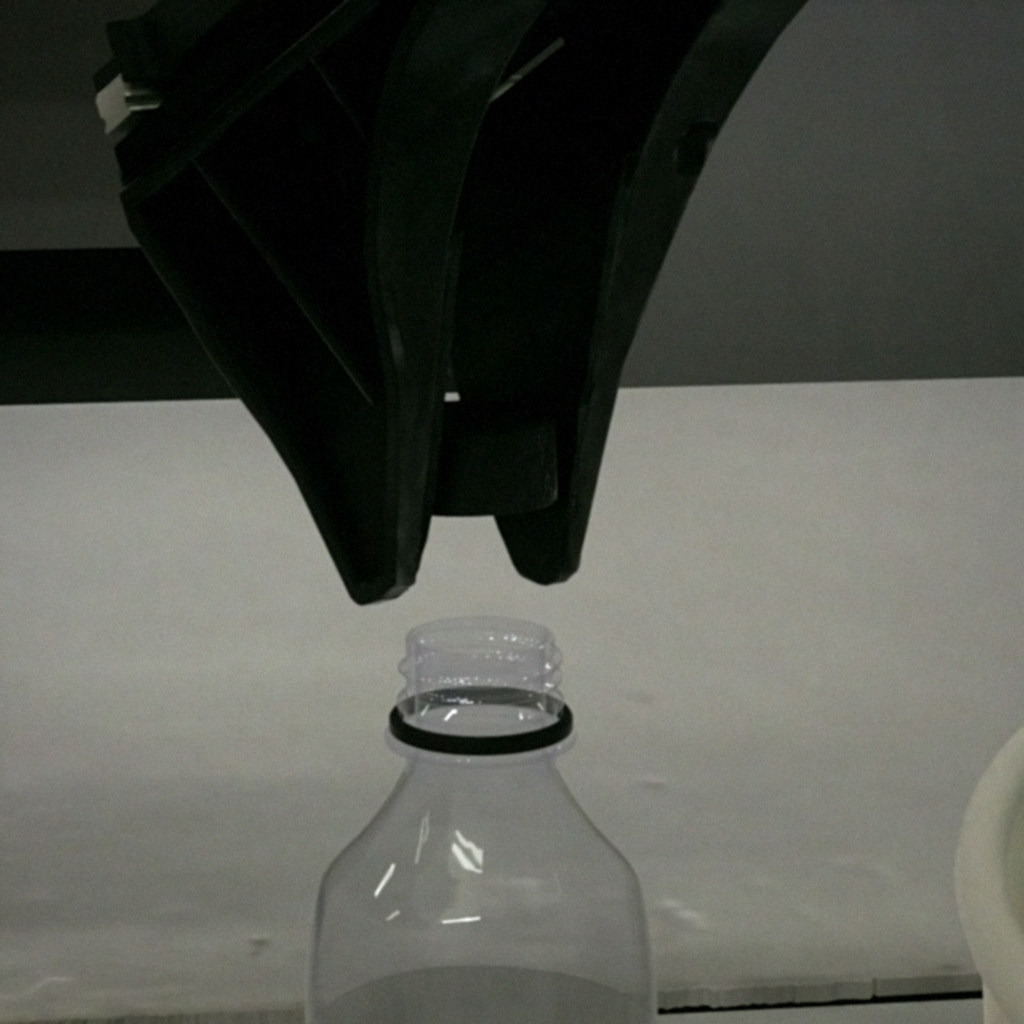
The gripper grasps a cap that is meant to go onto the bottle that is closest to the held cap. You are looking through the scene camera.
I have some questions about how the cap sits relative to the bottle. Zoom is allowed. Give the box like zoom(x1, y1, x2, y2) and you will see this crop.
zoom(240, 340, 650, 750)
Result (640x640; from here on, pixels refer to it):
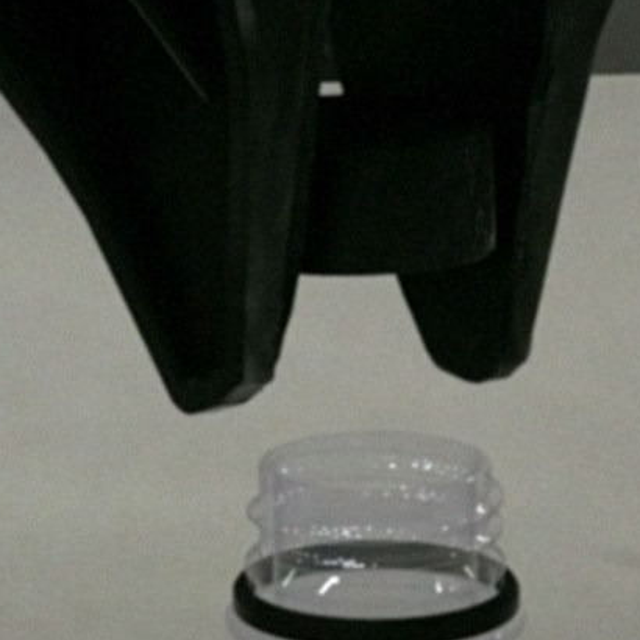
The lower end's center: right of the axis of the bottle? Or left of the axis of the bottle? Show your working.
Lower end at (353, 247), bottle at (374, 461)
Gap along the axis ≈ 22.6 mm
Pushed straight on, it lands at (354, 453)
Its miss has a component of 19.8 px left
Scale that way ≈ 9.4 px/mm
Offset = 19.8 / 9.4 = 2.1 mm
So: left
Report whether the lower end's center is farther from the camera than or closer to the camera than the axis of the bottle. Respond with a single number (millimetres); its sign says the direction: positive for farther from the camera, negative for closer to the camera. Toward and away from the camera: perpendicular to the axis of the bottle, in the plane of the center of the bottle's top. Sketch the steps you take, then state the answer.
Lower end at (353, 247), bottle at (374, 461)
Gap along the axis ≈ 22.6 mm
Pushed straight on, it lands at (354, 453)
Its miss has a component of 8.3 px farther from the camera
Scale that way ≈ 2.55 px/mm
Offset = 8.3 / 2.55 = 3.3 mm
So: 3.3
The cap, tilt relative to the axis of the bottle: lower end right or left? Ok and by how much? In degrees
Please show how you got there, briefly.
Lower end at (353, 247)
10 mm back along its center line: (352, 154)
If it were straight, that would be at (353, 155)
The difference has a component of 1.1 px left
At about 9.49 px/mm, that's 1.1 / 9.49 = 0.1 mm
Its tail end leans asin(0.1 / 10) = 1° that way, so its lower end points right
So: right, 1 degree
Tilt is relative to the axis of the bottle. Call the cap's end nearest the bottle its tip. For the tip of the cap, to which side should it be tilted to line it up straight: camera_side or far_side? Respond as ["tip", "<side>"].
["tip", "far_side"]
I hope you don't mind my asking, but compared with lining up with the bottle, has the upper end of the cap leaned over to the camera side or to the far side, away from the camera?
Far side
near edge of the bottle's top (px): (375, 494)
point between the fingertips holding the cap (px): (404, 365)
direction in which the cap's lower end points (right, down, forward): [0.01, 0.98, 0.21]
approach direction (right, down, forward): [0.00, 0.97, 0.24]
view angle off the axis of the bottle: 74 degrees
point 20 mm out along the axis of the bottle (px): (374, 278)
